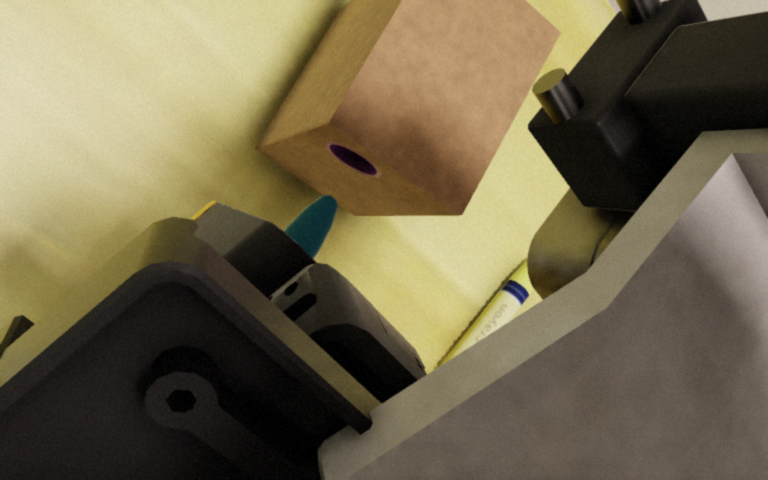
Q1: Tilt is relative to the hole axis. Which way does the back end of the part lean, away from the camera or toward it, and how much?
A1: Toward the camera, 12 degrees.
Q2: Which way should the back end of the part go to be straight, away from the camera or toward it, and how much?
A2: Away from the camera, 12 degrees.
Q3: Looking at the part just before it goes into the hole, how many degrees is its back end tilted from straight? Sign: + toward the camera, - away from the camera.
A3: +12°
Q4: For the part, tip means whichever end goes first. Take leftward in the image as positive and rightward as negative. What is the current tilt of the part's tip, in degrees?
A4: -5°
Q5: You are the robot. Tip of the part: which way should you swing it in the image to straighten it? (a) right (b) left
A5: b
